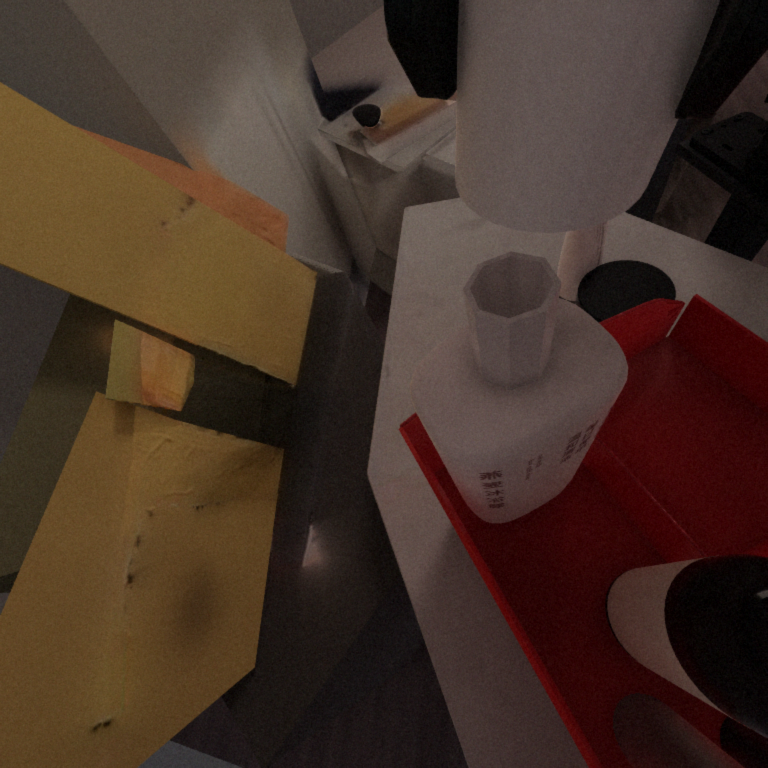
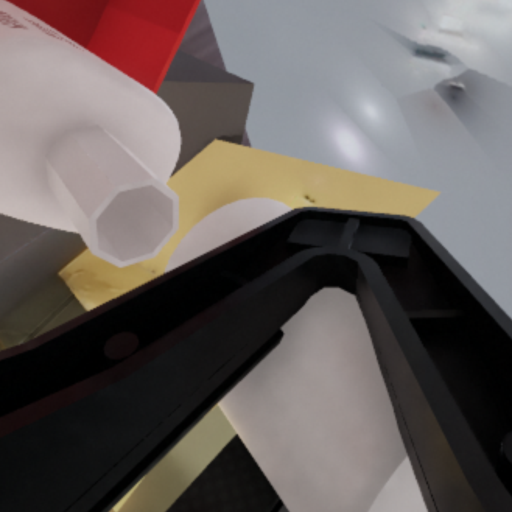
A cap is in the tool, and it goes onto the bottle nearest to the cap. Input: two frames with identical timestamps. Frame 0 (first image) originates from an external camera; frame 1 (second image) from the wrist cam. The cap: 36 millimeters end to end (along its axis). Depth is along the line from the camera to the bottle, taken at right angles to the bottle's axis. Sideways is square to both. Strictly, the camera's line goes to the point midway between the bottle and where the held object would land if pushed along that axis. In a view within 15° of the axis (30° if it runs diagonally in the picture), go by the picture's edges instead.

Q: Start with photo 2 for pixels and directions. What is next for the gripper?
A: Tilt the cap's tail end 7.4° farther from the camera, pivoting on its leading end. Shift the cap 6.9 mm left and 4.0 mm farther from the camera. Then push it straight on.
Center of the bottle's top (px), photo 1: (509, 286)
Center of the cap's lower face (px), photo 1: (546, 170)
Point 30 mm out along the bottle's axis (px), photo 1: (509, 156)
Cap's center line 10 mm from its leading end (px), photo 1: (564, 90)
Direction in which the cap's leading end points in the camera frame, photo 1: [0.16, 0.48, 0.86]
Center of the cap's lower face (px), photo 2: (240, 277)
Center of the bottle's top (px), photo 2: (137, 224)
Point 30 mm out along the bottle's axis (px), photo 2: (215, 317)
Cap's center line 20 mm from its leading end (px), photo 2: (328, 365)
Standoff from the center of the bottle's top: 30.8 mm
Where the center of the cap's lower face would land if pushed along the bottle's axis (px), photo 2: (152, 189)
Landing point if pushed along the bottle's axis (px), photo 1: (535, 306)

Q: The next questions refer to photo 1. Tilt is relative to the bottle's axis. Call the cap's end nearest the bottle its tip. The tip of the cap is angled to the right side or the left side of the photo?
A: It is angled to the left side.

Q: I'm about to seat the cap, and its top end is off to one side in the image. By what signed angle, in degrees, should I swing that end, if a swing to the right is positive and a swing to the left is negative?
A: -7.2°
